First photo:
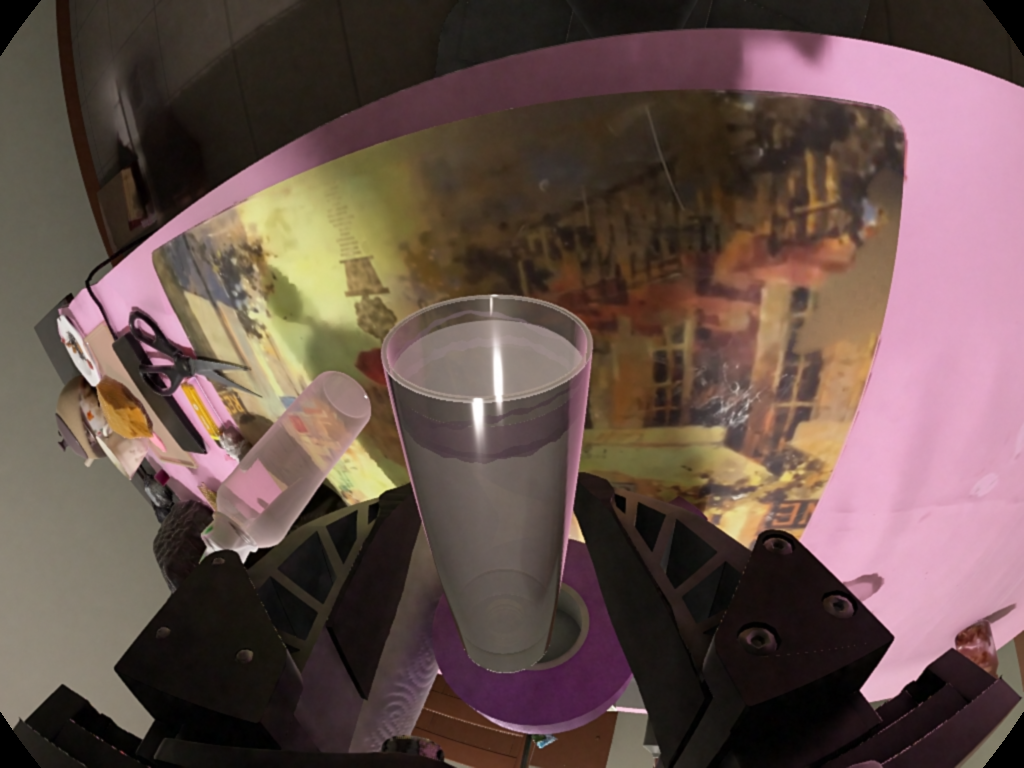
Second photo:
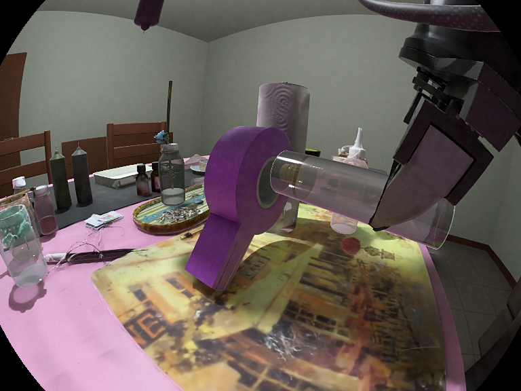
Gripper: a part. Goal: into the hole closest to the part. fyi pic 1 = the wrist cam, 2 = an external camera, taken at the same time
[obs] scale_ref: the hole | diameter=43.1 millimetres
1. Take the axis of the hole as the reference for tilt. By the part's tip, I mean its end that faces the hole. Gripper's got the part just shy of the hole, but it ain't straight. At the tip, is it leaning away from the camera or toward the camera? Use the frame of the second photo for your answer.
Away
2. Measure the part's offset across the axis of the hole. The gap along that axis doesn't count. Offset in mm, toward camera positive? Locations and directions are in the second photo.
-8.7 mm
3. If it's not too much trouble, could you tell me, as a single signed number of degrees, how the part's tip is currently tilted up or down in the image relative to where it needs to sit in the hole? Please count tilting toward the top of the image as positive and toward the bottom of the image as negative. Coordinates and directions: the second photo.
+4°
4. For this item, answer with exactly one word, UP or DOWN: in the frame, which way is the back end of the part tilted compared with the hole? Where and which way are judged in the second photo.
DOWN
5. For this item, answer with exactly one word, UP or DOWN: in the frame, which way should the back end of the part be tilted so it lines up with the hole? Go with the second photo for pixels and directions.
UP
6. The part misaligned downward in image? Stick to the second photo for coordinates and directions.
No
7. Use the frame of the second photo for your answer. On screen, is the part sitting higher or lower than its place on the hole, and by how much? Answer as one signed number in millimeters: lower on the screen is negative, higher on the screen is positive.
+12.3 mm
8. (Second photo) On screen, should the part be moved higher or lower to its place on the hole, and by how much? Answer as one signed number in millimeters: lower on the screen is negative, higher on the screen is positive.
-12.3 mm
